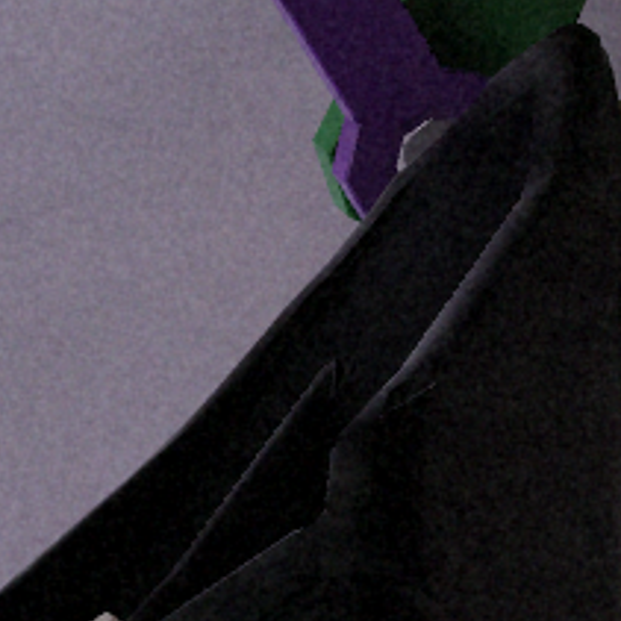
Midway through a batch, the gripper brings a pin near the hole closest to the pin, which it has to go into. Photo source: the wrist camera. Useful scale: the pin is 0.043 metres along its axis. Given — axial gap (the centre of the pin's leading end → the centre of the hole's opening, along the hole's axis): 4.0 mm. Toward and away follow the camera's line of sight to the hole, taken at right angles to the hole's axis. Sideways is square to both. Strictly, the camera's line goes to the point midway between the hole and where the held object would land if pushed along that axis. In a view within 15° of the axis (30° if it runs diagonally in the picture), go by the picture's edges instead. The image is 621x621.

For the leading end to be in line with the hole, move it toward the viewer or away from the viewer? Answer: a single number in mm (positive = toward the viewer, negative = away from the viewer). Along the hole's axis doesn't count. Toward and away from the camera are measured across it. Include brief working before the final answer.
Leading end at (413, 151), hole at (440, 161)
Gap along the axis ≈ 4.0 mm
Pushed straight in, it lands at (403, 145)
Its miss has a component of 40.2 px toward the viewer
Scale that way ≈ 9.78 px/mm
Offset = 40.2 / 9.78 = 4.1 mm
=> -4.1
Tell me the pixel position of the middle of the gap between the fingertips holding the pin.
(523, 212)
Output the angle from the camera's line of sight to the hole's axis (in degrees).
18
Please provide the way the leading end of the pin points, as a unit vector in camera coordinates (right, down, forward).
[-0.56, -0.04, 0.83]
